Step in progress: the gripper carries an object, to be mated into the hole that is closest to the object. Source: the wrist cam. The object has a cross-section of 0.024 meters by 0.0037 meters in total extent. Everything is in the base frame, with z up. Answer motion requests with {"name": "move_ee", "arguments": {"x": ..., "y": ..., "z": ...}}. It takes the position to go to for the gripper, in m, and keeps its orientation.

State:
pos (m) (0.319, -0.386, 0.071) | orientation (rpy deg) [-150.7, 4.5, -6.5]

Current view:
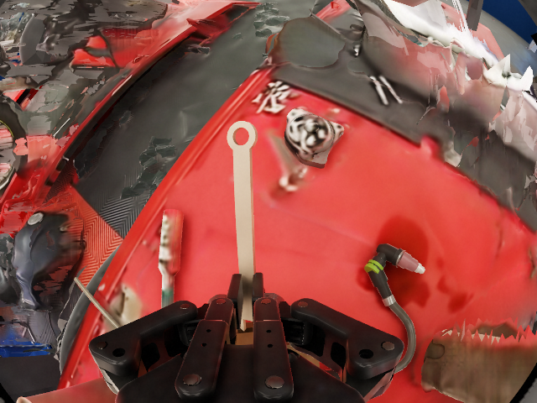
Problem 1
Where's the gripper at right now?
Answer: (0.319, -0.386, 0.071)
